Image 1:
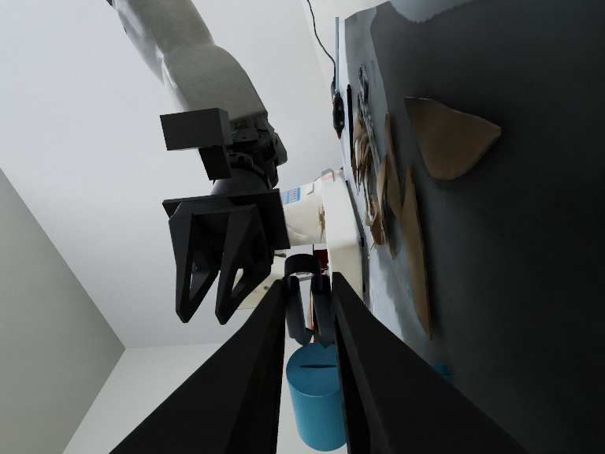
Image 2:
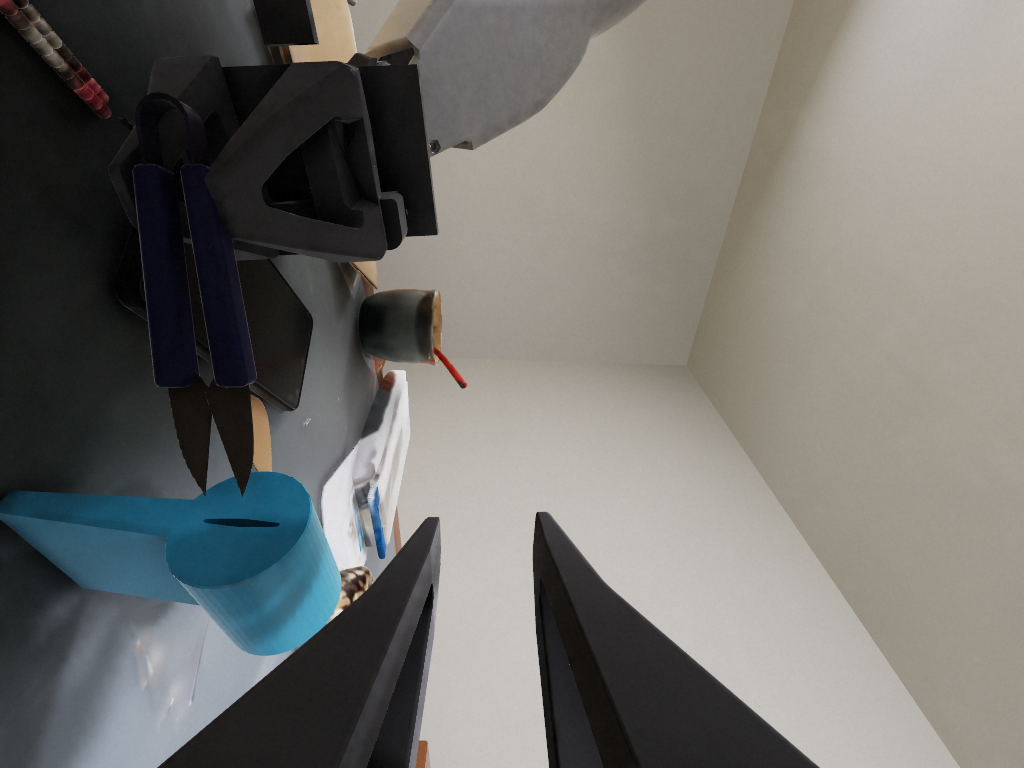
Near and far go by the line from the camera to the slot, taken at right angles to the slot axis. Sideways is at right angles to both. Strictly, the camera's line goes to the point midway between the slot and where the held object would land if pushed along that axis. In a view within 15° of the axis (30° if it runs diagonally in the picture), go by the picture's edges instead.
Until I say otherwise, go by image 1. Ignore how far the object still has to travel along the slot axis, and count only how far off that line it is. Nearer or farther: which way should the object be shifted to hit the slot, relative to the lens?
Nearer
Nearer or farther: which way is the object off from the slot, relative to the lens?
Farther
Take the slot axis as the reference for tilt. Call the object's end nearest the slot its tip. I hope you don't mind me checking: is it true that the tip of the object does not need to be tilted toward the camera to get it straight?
No
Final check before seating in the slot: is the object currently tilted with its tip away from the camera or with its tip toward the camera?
It is tilted with its tip 30° away from the camera.
